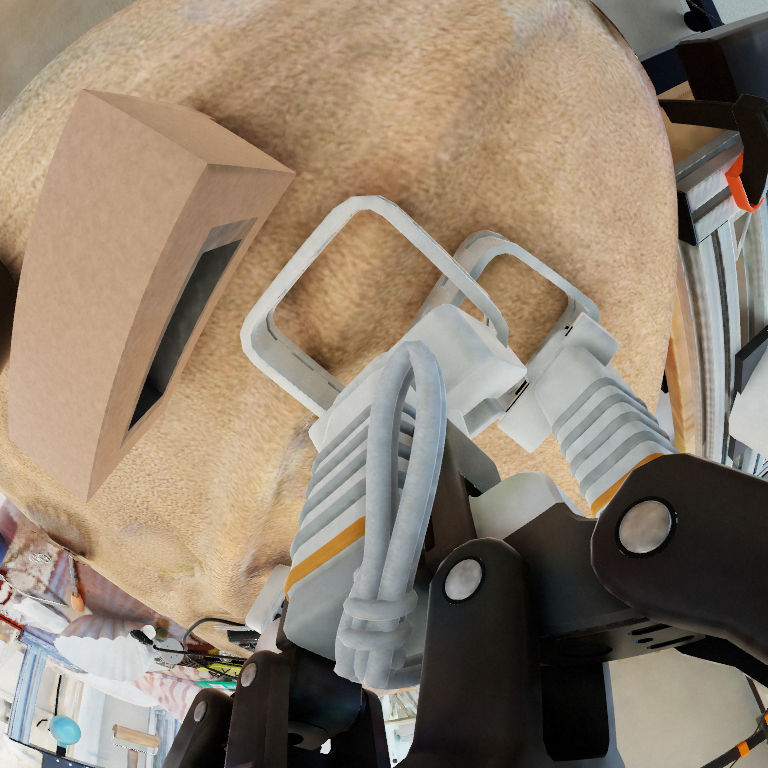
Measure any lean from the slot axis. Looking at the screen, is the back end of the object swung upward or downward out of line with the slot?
downward

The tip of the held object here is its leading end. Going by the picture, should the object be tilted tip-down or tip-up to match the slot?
tip-down

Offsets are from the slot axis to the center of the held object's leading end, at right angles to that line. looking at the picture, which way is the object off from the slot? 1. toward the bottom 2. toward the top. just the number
2

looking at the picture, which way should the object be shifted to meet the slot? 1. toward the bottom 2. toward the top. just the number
1
